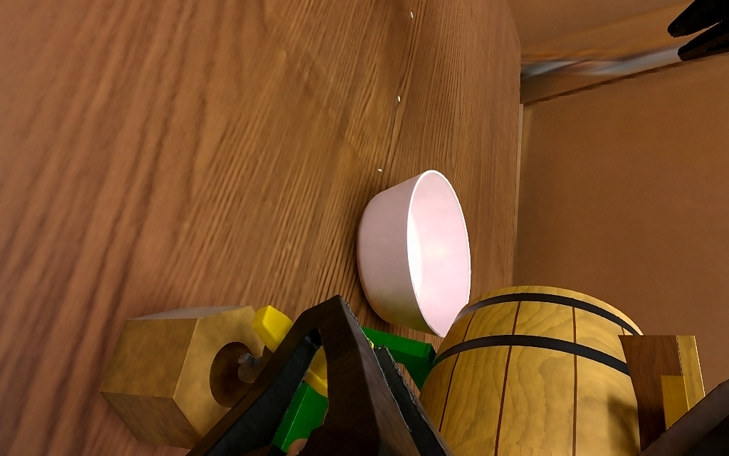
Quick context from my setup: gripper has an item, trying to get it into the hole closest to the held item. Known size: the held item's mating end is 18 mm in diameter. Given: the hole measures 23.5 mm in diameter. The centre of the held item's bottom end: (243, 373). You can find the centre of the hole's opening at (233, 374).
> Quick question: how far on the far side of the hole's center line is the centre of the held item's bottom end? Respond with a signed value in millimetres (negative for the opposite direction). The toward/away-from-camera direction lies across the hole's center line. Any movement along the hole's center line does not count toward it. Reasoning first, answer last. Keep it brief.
Leading end at (243, 373), hole at (233, 374)
Gap along the axis ≈ 3.2 mm
Pushed straight in, it lands at (236, 373)
Its miss has a component of 2.8 px farther from the camera
Scale that way ≈ 1.92 px/mm
Offset = 2.8 / 1.92 = 1.5 mm
So: +1.5

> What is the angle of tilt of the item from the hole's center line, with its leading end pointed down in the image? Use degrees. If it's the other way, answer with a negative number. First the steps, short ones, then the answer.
Leading end at (243, 373)
30 mm back along its center line: (305, 354)
If it were straight, that would be at (308, 376)
The difference has a component of 22.4 px up in the image
At about 3.04 px/mm, that's 22.4 / 3.04 = 7.4 mm
Its back end leans asin(7.4 / 30) = 14° that way, so its leading end points down in the image
So: +14

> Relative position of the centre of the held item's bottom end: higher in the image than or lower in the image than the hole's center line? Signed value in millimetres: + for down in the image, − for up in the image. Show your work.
Leading end at (243, 373), hole at (233, 374)
Gap along the axis ≈ 3.2 mm
Pushed straight in, it lands at (236, 373)
Its miss has a component of 1.2 px up in the image
Scale that way ≈ 2.82 px/mm
Offset = 1.2 / 2.82 = 0.4 mm
So: -0.4

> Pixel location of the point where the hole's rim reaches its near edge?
(209, 373)

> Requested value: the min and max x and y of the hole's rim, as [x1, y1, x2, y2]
[209, 341, 255, 407]

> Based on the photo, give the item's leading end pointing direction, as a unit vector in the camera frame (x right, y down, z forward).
[-0.83, 0.35, 0.44]

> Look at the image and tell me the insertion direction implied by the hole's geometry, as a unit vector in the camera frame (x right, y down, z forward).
[-0.86, 0.10, 0.49]
